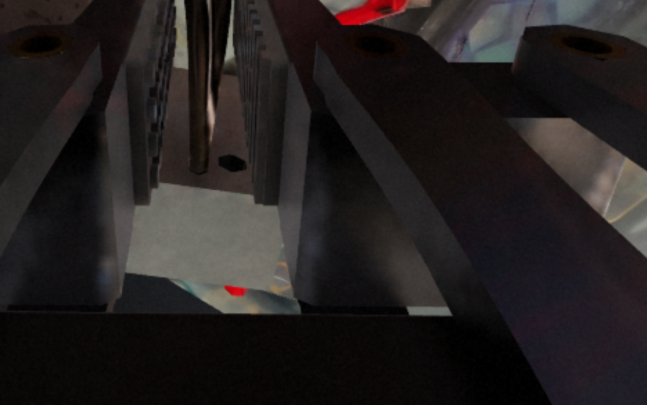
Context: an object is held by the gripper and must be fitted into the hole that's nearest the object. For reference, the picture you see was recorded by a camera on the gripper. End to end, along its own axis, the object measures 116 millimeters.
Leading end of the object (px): (198, 168)
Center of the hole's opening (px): (232, 163)
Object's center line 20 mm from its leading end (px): (201, 98)
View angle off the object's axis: 53°
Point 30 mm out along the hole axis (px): (253, 61)
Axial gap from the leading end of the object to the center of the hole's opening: 1.5 mm
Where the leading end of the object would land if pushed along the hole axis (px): (197, 173)

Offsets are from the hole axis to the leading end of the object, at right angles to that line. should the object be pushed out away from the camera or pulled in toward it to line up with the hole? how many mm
pushed out away from the camera, 7.5 mm

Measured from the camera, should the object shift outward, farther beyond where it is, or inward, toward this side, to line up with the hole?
Outward

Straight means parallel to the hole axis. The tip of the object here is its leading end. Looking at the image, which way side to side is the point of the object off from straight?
Right

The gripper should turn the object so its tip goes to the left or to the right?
So the tip goes to the left.

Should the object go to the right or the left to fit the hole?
It should go to the right.
